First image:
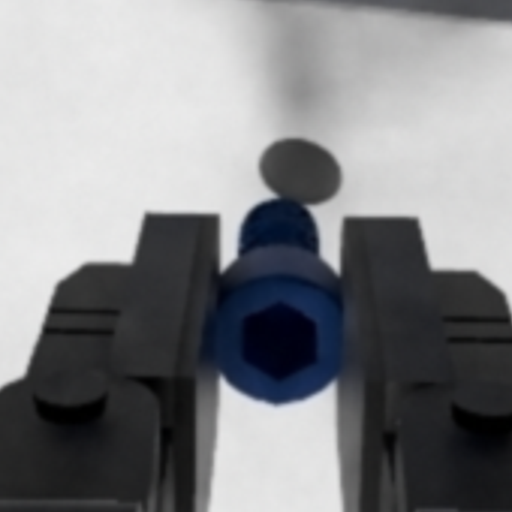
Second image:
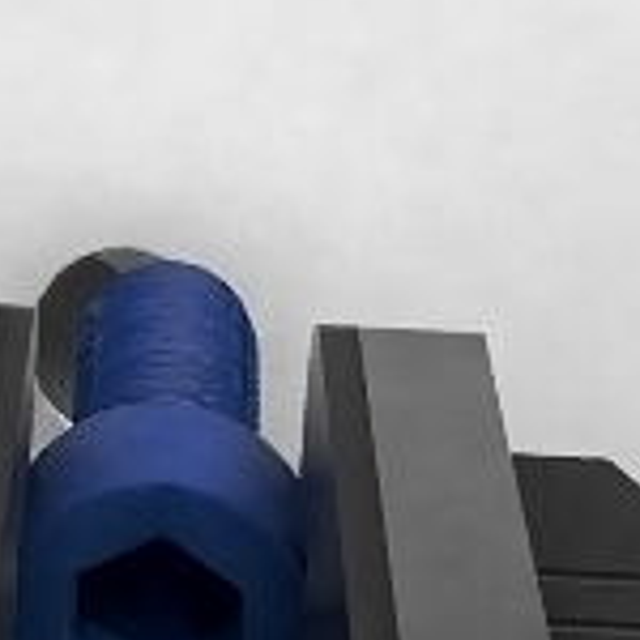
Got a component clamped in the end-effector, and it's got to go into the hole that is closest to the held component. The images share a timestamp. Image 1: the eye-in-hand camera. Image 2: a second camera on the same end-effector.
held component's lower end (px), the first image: x=278, y=233
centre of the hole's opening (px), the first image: x=300, y=172
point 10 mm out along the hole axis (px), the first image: x=278, y=233
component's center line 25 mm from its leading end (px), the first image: x=279, y=327
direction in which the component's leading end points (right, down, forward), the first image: [0.03, -0.34, 0.94]
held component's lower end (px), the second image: x=169, y=343
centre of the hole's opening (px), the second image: x=121, y=343
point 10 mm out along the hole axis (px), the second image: x=170, y=350
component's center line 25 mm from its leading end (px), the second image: x=158, y=592
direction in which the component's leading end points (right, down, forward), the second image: [0.03, -0.32, 0.95]
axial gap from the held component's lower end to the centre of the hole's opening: 9.7 mm
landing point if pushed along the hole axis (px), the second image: x=121, y=336
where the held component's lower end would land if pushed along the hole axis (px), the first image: x=300, y=175
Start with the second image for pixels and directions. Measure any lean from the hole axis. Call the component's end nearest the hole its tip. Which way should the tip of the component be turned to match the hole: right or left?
Left
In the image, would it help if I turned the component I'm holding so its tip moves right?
No
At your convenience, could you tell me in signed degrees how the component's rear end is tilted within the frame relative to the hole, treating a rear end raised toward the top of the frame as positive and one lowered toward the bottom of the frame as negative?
-22°
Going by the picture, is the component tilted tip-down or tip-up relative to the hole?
tip-up
